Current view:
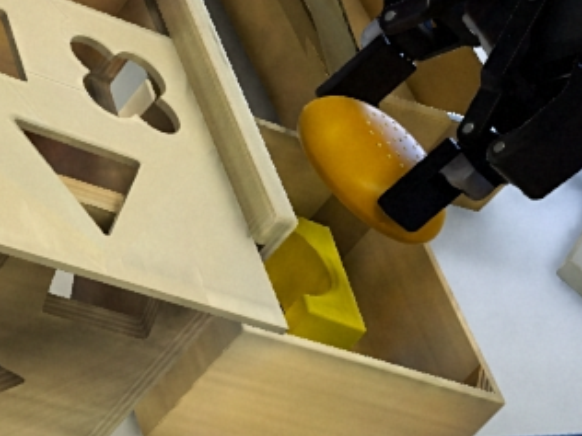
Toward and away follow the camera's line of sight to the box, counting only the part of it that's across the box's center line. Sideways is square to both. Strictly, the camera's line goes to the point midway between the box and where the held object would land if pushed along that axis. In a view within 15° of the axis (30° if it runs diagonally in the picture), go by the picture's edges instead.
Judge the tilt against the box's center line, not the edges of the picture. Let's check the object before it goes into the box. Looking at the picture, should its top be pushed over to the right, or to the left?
Left
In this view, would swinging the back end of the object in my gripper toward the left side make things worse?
No
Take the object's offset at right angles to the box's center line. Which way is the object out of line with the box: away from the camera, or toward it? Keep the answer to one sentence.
It is out of line away from the camera.
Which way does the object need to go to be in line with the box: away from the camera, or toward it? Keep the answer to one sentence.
It needs to go toward the camera.
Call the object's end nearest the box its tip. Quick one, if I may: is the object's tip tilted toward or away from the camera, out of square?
Toward
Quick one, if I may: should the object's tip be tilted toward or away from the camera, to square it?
Away
